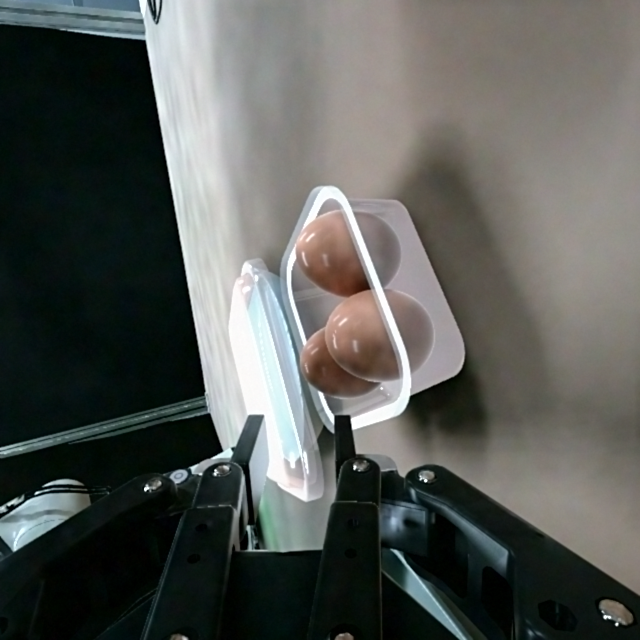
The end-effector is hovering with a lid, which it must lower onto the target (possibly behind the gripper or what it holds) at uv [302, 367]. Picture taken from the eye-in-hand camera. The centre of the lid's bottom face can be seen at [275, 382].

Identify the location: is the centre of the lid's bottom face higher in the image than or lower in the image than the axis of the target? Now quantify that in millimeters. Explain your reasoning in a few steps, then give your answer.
Leading end at [275, 382], target at [302, 367]
Gap along the axis ≈ 14.8 mm
Pushed straight on, it lands at [302, 374]
Its miss has a component of 7.2 px toward the bottom of the picture
Scale that way ≈ 2.0 px/mm
Offset = 7.2 / 2.0 = 3.6 mm
Answer: 3.6 mm lower

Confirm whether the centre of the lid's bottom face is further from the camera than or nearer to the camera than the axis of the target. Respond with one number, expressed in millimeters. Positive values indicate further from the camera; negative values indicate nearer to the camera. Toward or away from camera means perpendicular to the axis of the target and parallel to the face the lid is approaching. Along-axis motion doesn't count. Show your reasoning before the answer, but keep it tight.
Leading end at [275, 382], target at [302, 367]
Gap along the axis ≈ 14.8 mm
Pushed straight on, it lands at [302, 374]
Its miss has a component of 1.8 px further from the camera
Scale that way ≈ 0.62 px/mm
Offset = 1.8 / 0.62 = 2.9 mm
Answer: 2.9

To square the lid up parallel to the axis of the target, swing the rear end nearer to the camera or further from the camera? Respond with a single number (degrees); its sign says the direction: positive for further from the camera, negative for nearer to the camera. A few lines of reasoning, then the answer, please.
If it were straight, the lid would be seen about 76° from end-on
It's seen about 80° from end-on
Its rear end leans 80 - 76 = 4° further from the camera, so its leading end points nearer to the camera
Answer: -4

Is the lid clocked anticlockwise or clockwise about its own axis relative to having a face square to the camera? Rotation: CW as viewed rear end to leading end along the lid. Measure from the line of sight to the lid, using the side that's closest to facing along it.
Anticlockwise
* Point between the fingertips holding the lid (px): [301, 439]
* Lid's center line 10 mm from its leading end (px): [255, 387]
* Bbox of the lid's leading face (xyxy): [243, 238, 334, 505]
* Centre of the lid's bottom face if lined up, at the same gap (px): [274, 374]
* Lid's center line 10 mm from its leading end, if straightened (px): [255, 387]
